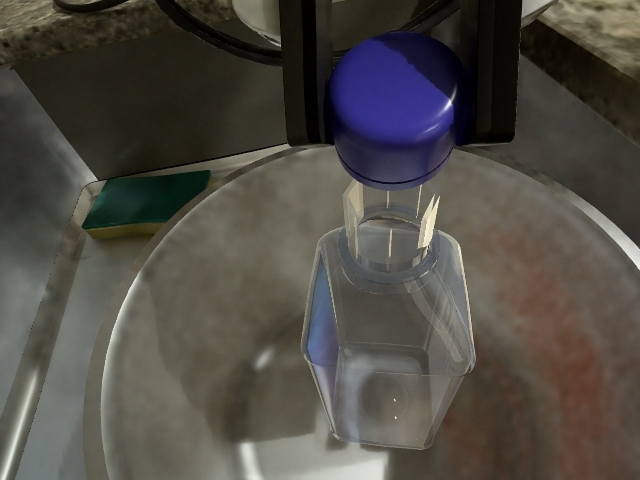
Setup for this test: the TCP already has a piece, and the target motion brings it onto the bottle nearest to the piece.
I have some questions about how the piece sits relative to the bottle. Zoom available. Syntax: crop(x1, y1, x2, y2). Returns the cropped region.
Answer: crop(220, 10, 520, 310)
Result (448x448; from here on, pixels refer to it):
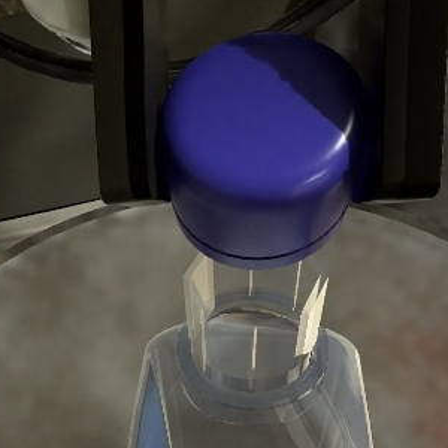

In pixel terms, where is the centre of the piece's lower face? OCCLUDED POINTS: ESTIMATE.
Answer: x=258, y=190

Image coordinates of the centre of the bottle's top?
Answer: x=254, y=276

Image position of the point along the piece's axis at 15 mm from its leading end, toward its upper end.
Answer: x=260, y=137

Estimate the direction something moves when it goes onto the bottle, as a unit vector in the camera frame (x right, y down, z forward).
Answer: [0.11, 0.64, 0.76]

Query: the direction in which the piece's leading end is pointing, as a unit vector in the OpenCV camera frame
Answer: [0.17, 0.29, 0.94]

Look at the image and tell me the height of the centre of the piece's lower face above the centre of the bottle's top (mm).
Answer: 11.0

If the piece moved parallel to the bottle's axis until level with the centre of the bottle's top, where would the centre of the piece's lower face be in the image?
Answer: x=256, y=237

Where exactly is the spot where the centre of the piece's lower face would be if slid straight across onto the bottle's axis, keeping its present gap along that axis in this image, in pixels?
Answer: x=256, y=228

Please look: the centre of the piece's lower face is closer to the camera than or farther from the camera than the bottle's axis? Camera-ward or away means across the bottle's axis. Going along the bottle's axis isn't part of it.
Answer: Farther

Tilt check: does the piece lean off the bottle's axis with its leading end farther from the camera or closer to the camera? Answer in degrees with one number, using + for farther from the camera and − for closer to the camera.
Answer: 23
